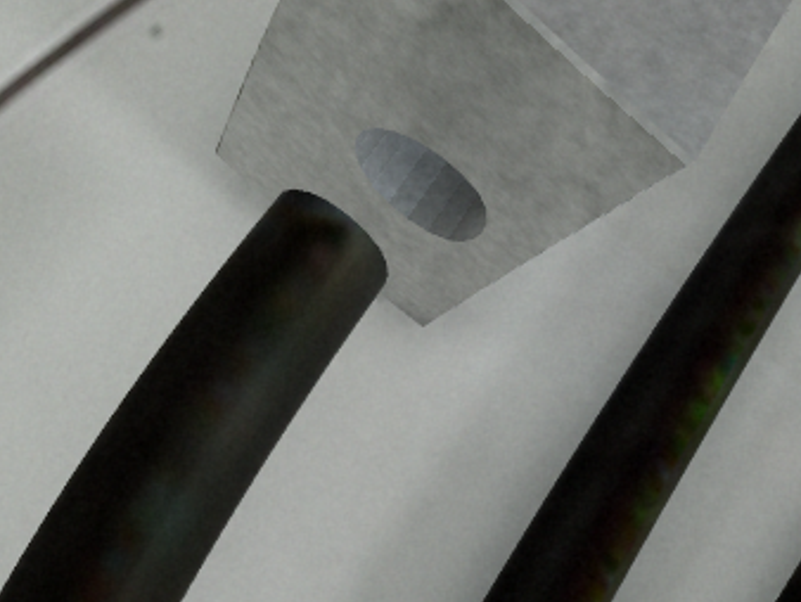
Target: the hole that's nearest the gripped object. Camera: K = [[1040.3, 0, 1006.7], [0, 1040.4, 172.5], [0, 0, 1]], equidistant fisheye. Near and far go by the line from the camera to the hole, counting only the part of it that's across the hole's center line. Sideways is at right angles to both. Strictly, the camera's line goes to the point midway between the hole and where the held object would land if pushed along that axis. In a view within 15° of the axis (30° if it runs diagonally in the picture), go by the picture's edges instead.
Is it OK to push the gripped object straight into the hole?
No. Tilt the gripped object's tail end 2° right and 5° to the far side, pivoting on its leading end. Move the gripped object 5.2 mm right and 4.2 mm to the far side. Then guide it straight in.
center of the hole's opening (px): (420, 187)
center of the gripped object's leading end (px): (332, 242)
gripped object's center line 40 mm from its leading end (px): (149, 504)
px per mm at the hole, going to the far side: 3.1
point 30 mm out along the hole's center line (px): (300, 366)
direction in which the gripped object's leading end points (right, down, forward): [0.20, -0.66, 0.73]
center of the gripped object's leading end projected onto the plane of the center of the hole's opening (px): (398, 151)
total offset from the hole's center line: 6.7 mm
